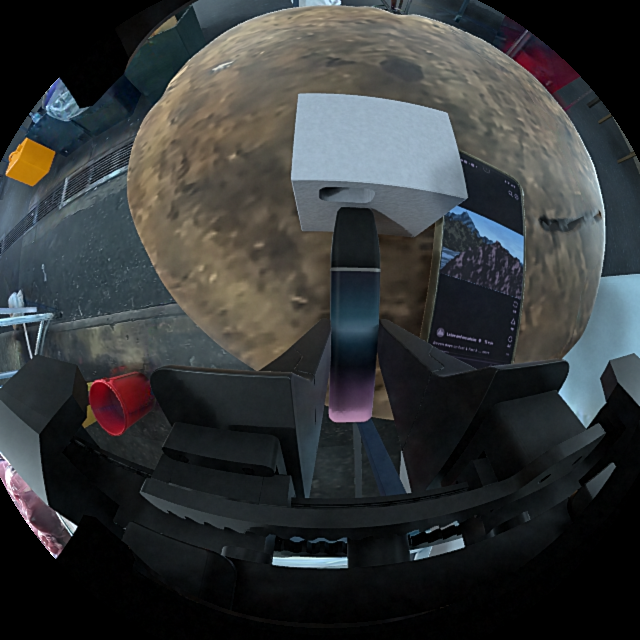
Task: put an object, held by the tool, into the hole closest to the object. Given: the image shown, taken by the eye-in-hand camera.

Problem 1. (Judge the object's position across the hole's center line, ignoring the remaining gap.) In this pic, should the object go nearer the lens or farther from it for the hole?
Nearer

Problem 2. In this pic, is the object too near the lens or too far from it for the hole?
Too far

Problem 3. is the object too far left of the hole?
no

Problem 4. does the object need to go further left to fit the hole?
yes

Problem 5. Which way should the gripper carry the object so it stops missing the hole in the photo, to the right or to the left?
It should carry it to the left.

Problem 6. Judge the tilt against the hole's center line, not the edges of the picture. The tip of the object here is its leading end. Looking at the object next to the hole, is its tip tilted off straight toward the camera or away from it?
Its tip is tilted off toward the camera.

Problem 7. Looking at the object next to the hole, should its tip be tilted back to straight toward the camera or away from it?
Its tip should be tilted back away from the camera.

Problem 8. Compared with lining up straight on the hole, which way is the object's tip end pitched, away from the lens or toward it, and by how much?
Toward the lens, 7°
